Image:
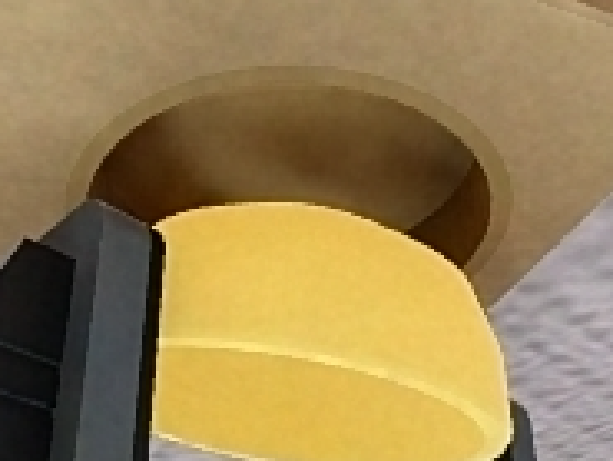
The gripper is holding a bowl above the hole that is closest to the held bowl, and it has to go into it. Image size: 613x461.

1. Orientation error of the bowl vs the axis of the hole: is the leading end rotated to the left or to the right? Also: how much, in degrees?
right, 10.7°

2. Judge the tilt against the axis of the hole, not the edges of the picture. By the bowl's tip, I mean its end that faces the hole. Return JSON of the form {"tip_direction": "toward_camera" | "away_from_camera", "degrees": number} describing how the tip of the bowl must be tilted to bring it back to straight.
{"tip_direction": "away_from_camera", "degrees": 10.5}

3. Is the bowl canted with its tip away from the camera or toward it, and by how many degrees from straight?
Tip toward the camera, 10.5°
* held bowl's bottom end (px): (309, 255)
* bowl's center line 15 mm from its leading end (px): (288, 377)
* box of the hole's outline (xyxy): [87, 83, 491, 331]
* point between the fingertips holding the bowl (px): (284, 378)
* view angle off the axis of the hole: 53.3°
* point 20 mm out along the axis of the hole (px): (293, 377)
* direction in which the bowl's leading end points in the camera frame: [0.15, -0.93, 0.35]
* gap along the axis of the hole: 4.1 mm
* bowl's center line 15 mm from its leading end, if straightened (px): (313, 368)
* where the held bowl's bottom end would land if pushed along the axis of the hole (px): (307, 227)
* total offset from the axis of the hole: 2.3 mm
